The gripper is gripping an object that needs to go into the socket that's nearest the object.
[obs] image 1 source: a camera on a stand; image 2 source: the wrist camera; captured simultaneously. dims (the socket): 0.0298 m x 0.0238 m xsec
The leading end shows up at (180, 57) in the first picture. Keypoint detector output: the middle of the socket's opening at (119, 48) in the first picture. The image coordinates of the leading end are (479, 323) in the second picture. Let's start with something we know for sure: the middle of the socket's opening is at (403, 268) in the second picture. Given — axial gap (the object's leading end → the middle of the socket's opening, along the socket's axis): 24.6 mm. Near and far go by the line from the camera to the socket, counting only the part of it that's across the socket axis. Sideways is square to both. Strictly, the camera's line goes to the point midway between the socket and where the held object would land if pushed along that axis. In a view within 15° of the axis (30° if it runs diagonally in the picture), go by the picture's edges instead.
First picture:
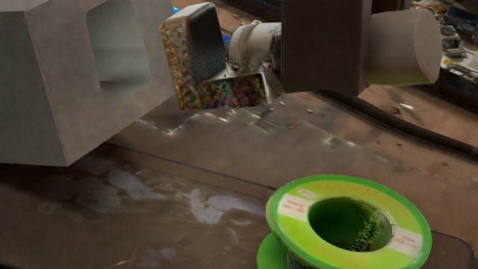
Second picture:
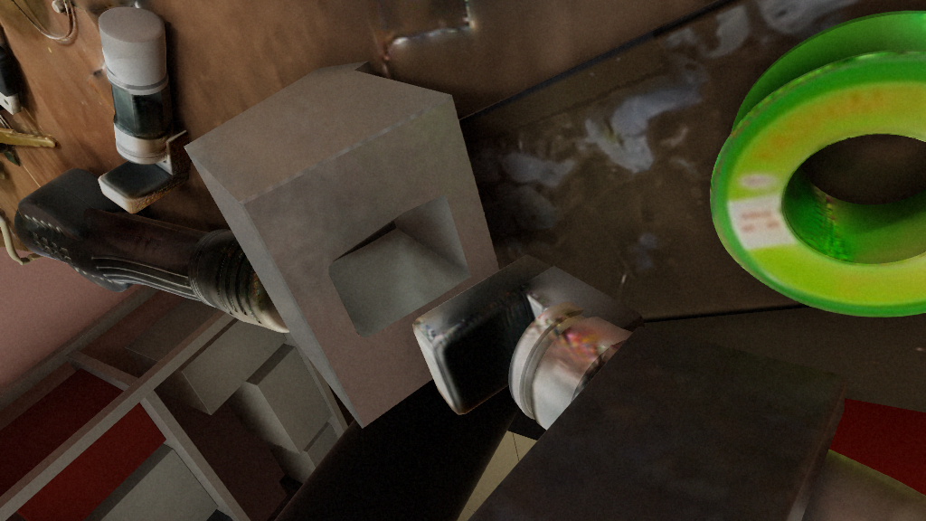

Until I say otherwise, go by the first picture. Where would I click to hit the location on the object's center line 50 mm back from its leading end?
(338, 41)
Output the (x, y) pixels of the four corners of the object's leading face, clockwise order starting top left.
(153, 24), (185, 5), (207, 88), (176, 110)
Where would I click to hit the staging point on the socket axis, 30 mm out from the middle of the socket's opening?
(200, 47)
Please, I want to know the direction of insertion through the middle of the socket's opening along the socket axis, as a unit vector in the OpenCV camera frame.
[-0.82, -0.03, 0.57]
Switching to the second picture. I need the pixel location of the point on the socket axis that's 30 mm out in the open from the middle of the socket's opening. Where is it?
(485, 329)
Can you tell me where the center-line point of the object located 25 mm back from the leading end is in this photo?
(564, 387)
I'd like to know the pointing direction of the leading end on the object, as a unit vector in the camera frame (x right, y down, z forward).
[-0.50, -0.30, 0.81]
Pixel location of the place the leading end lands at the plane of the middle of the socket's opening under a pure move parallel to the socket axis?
(414, 274)
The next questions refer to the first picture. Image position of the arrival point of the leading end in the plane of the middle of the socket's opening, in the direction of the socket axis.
(114, 57)
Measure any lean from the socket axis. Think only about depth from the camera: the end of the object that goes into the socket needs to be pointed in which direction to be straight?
Away from the camera
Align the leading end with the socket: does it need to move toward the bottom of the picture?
no
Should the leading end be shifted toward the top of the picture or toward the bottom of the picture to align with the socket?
up
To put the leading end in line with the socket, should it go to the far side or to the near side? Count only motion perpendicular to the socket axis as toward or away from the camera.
far side
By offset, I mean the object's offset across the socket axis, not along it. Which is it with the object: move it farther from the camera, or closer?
Move it farther from the camera, 2.0 mm.
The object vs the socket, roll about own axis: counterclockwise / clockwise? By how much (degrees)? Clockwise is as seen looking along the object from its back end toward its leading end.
clockwise, 2°
